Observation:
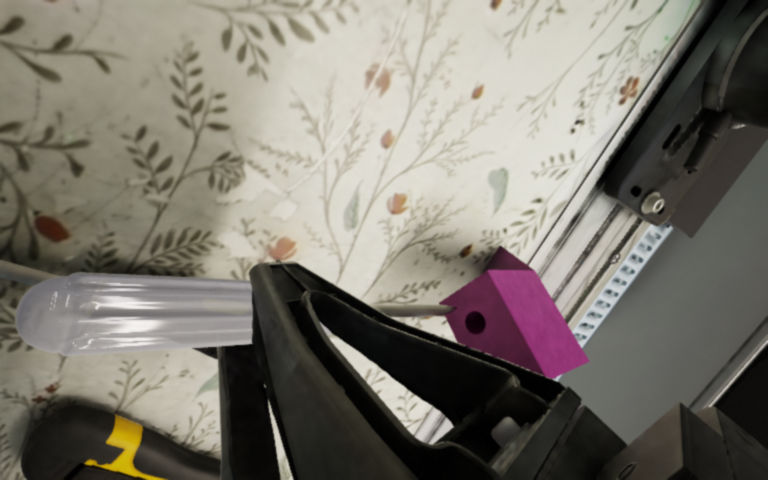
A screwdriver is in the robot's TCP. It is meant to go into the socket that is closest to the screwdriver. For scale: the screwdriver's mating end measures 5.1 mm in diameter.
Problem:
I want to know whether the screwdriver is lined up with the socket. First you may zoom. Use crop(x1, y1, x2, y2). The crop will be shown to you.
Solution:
crop(380, 230, 510, 360)
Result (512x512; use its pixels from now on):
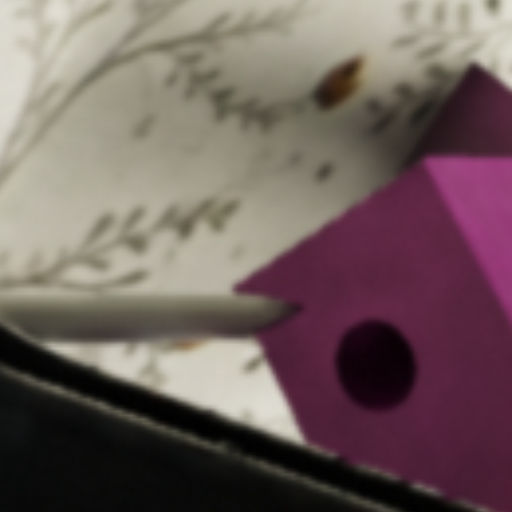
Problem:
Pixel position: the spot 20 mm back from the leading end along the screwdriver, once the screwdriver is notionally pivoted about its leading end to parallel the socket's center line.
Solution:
(176, 329)
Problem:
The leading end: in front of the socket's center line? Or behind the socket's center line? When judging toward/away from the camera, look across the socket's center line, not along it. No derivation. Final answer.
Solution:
behind
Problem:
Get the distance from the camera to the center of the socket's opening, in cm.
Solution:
19.4 cm
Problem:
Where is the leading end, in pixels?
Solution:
(286, 316)
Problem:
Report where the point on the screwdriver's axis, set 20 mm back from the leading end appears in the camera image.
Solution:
(180, 317)
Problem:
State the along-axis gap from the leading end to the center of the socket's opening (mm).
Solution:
11.2
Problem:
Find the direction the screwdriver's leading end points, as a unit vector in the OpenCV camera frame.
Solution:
[0.67, 0.12, 0.74]
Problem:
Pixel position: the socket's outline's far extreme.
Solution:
(336, 370)
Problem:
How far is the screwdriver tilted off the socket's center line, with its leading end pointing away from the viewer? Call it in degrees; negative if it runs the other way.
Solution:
2
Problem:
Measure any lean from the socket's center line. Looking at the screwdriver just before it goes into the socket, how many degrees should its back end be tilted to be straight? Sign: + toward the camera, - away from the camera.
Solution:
-2°
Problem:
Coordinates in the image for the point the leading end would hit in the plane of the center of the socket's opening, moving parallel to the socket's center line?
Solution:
(340, 310)
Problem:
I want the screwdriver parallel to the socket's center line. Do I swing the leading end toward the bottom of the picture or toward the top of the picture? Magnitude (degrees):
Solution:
3° up
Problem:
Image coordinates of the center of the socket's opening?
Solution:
(375, 365)
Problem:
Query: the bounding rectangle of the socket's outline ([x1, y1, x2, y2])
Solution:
[335, 319, 416, 411]
